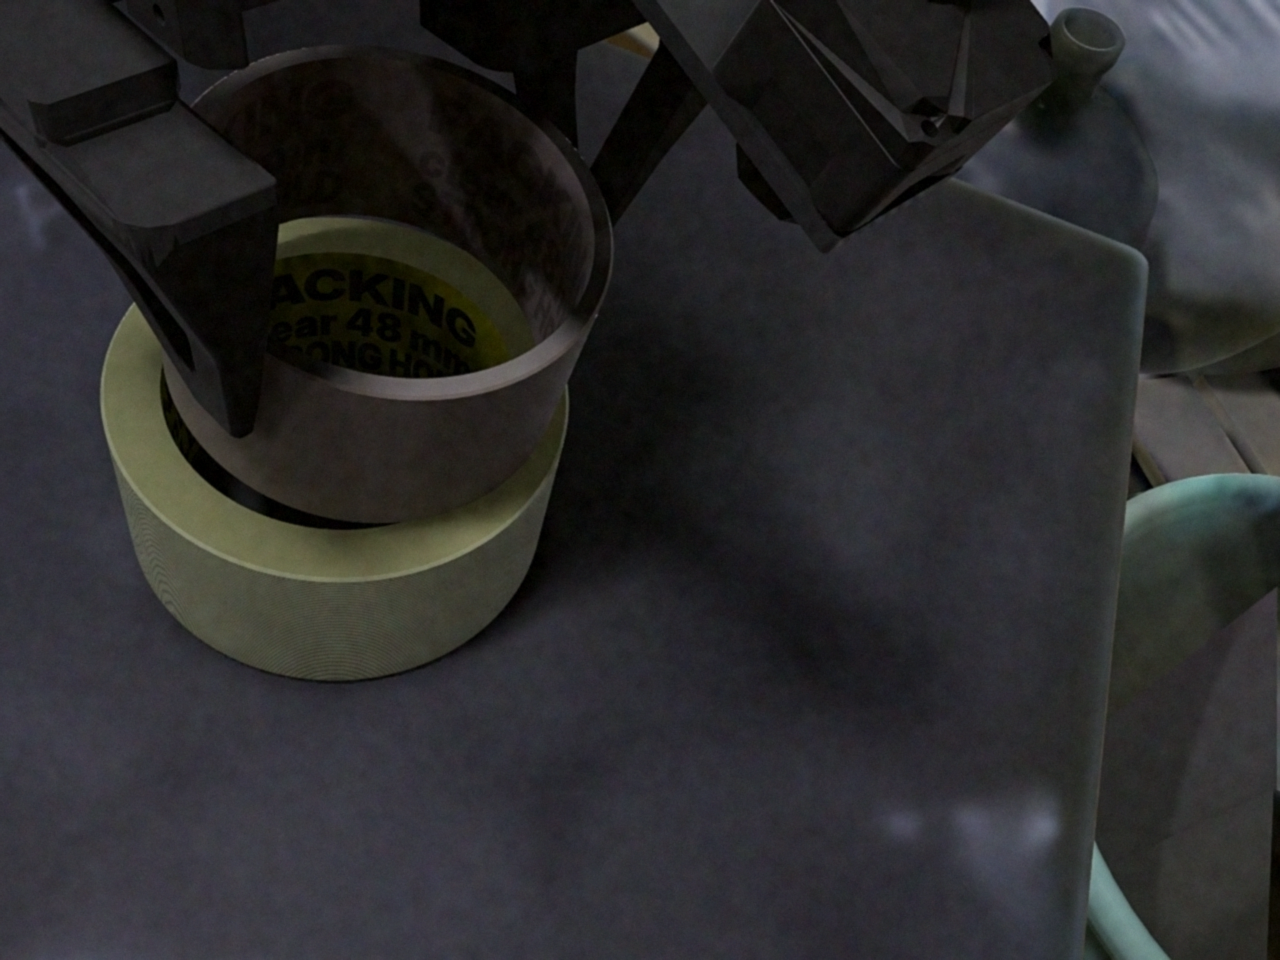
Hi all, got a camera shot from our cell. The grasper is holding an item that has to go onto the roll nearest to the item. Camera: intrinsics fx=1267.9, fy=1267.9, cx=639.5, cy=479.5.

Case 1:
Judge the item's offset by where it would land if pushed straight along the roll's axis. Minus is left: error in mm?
4.9 mm
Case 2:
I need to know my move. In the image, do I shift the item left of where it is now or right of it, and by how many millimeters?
Left of it, 4.9 mm
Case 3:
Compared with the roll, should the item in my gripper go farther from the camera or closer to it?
It should go closer to the camera.
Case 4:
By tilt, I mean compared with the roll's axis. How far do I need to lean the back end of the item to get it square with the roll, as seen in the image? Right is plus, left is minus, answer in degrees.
-5.0°
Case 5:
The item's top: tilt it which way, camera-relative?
Away from the camera.
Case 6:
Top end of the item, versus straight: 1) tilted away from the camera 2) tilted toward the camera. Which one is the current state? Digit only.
2
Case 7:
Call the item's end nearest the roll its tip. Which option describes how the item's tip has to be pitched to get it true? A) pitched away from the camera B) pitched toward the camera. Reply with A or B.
B
